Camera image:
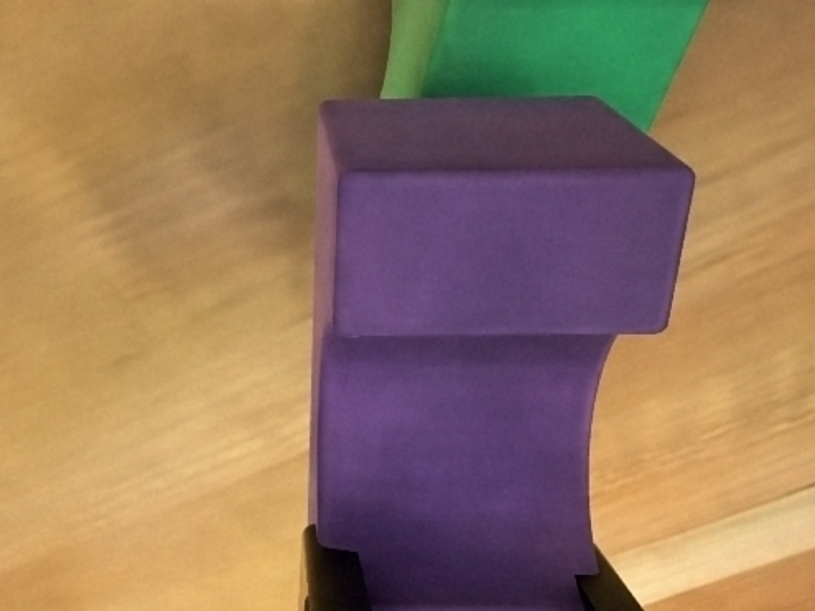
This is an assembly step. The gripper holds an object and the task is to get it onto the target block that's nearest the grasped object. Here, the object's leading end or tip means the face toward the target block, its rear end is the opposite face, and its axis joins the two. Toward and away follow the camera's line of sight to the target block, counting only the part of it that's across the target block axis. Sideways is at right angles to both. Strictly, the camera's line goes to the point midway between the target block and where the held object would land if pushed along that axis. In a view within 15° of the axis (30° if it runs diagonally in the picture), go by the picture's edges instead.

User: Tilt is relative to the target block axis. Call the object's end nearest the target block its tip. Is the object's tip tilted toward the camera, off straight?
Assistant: No.

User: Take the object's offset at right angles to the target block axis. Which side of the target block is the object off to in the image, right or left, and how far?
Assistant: Left, 22 mm

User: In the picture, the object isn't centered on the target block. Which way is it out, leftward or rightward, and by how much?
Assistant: Leftward, 22 mm

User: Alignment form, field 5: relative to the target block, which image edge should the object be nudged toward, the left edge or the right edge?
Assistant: Right edge

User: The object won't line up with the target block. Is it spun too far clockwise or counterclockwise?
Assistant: It's spun 10° too far counterclockwise.

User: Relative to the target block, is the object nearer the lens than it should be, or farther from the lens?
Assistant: Farther

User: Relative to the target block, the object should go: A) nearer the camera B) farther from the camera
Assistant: A

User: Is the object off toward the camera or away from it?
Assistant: away
